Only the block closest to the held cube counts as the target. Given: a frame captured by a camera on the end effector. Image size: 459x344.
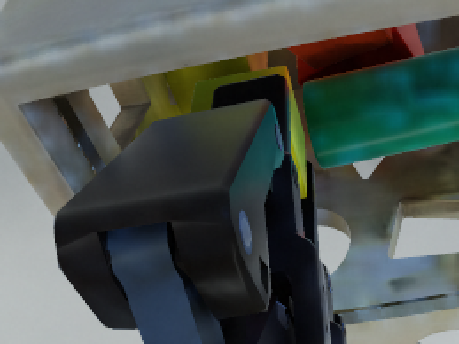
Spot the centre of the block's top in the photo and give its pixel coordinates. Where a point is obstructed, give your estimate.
(214, 92)
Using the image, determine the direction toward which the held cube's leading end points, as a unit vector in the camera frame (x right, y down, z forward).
[0.04, -0.64, 0.77]
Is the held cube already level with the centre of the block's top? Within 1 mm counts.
No
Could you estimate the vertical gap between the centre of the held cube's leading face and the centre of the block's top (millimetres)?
10.4
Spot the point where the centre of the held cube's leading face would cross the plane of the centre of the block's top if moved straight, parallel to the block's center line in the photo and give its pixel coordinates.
(252, 88)
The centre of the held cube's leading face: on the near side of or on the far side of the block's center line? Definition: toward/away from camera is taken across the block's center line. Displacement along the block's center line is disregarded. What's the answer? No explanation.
Near side
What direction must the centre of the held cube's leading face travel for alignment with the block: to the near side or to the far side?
Far side
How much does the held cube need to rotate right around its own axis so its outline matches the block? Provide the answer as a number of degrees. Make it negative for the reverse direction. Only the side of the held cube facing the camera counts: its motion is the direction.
-2
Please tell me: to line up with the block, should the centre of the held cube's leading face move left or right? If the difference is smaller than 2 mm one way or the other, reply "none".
Left
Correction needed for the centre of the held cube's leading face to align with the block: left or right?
Left
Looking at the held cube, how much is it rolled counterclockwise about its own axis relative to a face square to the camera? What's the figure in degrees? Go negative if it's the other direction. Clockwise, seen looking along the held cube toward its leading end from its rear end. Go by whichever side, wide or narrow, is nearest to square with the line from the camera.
17
